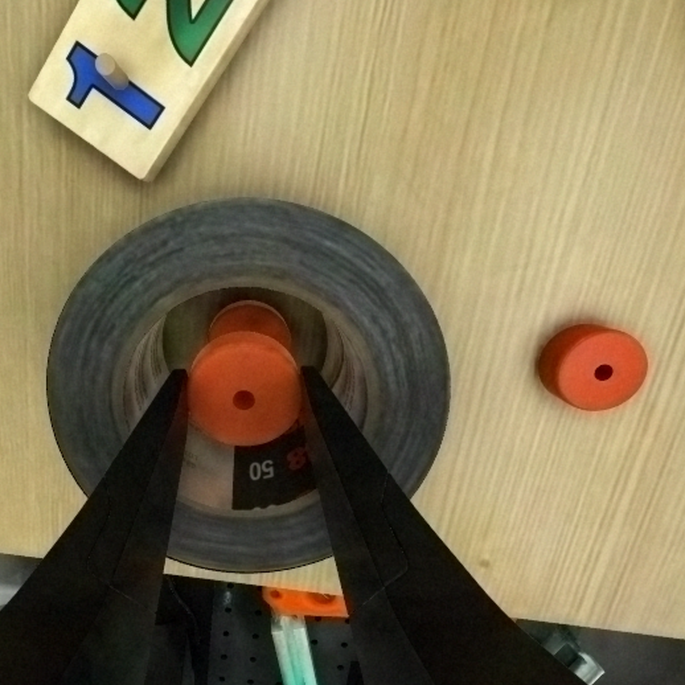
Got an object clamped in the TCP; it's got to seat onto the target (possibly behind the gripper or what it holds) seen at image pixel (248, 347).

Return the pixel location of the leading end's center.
[244, 379]

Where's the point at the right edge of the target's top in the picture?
[292, 346]

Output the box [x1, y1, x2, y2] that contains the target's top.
[206, 306, 291, 386]

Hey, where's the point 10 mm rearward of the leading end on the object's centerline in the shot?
[244, 398]

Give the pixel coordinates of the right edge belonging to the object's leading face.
[298, 379]

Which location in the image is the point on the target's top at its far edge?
[249, 386]

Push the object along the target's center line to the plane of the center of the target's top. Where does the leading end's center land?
[244, 346]

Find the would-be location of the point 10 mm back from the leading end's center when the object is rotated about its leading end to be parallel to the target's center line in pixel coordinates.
[244, 396]

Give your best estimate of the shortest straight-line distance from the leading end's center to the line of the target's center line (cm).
0.2
